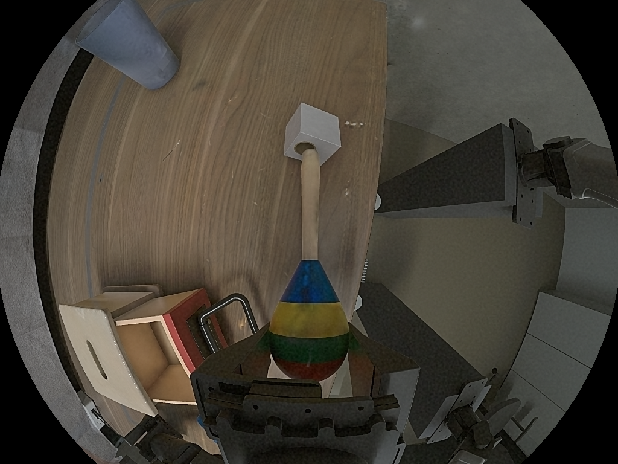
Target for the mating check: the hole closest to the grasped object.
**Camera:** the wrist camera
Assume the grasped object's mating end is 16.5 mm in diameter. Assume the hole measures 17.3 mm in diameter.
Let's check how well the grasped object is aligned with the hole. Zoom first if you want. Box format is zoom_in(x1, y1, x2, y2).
zoom_in(260, 120, 360, 220)
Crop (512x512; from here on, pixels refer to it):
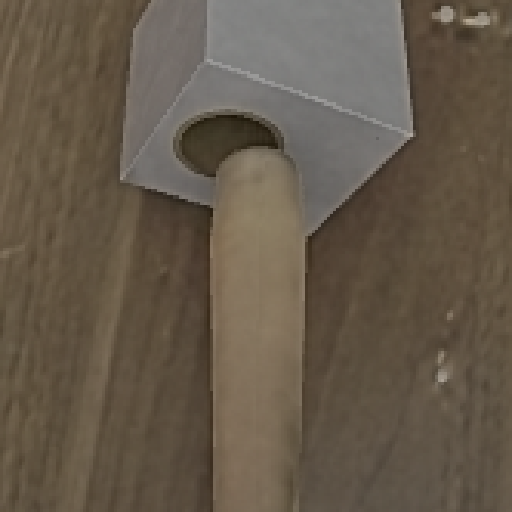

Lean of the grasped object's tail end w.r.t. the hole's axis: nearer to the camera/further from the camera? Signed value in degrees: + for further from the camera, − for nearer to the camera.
0.8

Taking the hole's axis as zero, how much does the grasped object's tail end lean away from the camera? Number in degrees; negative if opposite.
0.8

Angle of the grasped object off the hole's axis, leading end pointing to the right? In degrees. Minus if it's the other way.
0.3

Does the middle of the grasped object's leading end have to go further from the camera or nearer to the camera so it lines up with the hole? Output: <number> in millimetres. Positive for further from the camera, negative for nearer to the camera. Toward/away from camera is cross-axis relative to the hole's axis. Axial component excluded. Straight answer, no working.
-3

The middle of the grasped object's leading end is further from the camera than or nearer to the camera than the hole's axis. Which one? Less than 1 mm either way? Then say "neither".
Further

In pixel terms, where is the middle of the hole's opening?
[228, 145]

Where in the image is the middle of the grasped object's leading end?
[259, 164]

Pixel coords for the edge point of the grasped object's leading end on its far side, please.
[258, 186]

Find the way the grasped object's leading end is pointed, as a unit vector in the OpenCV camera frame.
[0.01, -0.96, 0.28]

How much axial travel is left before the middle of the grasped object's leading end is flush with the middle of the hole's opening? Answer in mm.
1 mm

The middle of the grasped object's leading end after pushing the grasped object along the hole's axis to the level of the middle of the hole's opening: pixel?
[259, 157]
